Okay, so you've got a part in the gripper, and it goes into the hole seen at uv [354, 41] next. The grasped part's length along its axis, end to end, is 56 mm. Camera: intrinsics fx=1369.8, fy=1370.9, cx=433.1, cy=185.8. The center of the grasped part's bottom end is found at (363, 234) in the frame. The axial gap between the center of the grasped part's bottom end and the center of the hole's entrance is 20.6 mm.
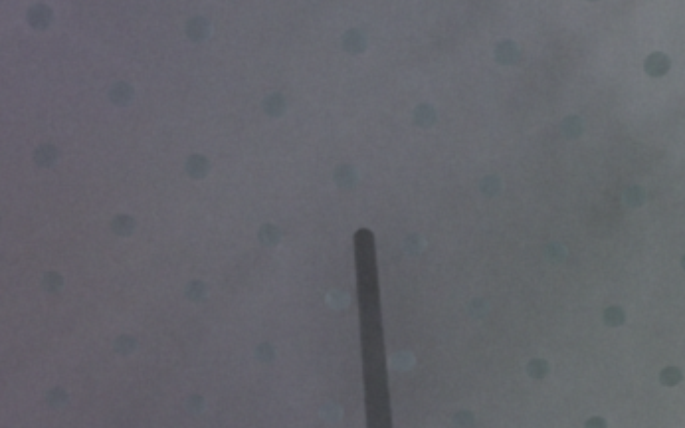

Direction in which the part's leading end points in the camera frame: [-0.09, -0.45, 0.89]
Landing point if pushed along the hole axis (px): (363, 127)

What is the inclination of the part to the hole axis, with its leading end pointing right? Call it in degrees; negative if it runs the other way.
-2

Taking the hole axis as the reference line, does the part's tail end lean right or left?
Right

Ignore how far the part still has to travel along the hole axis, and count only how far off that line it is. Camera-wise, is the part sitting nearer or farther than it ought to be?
farther

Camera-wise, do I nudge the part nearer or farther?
nearer
